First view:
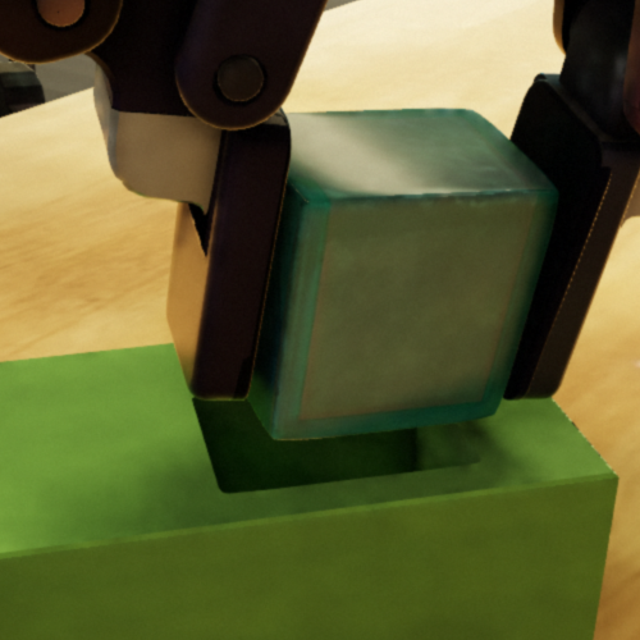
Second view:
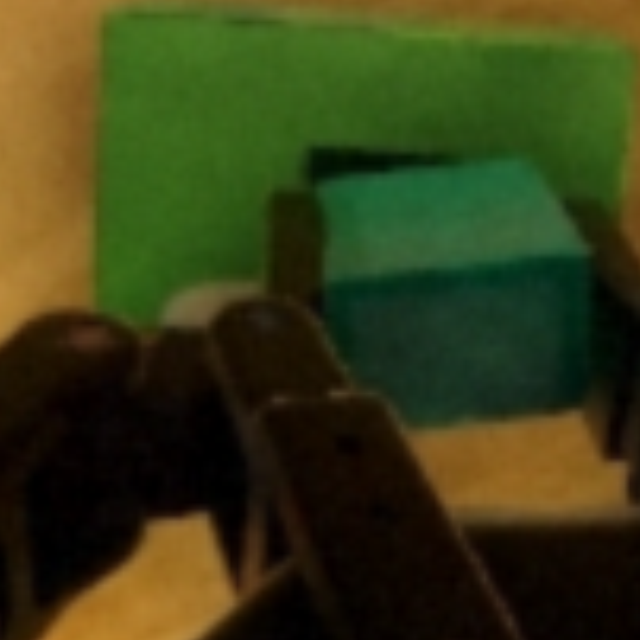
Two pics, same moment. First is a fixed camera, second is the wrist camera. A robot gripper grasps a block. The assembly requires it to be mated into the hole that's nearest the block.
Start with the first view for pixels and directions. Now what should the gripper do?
Tilt the block's rear end 9° left and 7° away from the camera, pivoting on its leading end. Twist it 9° clockwise, as seen from its rear end. Move the block 2.8 mm left and 2.1 mm toward the camera. Then slide it straight in.
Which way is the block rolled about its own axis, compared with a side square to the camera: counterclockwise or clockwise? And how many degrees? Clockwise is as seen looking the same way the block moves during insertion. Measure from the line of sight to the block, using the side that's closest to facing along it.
31° counterclockwise
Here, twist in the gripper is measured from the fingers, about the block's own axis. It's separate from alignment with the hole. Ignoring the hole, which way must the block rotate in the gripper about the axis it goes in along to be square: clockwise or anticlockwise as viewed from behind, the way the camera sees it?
clockwise
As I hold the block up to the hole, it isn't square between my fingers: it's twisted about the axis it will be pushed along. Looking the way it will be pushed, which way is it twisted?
Counterclockwise
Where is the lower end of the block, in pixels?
(350, 378)
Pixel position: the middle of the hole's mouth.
(329, 428)
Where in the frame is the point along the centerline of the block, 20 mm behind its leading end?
(378, 251)
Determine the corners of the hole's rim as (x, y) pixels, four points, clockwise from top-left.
(189, 396), (420, 370), (483, 462), (221, 496)
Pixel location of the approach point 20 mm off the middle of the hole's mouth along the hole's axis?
(331, 296)
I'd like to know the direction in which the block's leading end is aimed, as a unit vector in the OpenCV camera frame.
[-0.12, 0.78, 0.62]
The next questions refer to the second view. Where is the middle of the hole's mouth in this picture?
(405, 237)
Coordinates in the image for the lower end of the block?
(427, 242)
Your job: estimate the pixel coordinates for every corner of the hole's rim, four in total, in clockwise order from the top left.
(300, 144), (525, 162), (507, 327), (288, 308)
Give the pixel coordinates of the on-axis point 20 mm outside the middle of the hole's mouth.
(404, 275)
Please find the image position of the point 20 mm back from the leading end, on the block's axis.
(444, 304)
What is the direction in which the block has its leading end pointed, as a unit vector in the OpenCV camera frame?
[0.02, -0.28, 0.96]
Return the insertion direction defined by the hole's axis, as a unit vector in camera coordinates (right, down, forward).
[0.14, -0.13, 0.98]
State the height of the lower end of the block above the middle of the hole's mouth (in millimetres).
6.8
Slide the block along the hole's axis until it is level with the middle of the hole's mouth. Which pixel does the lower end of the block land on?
(427, 231)
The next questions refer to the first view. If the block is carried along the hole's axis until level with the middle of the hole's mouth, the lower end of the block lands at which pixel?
(349, 420)
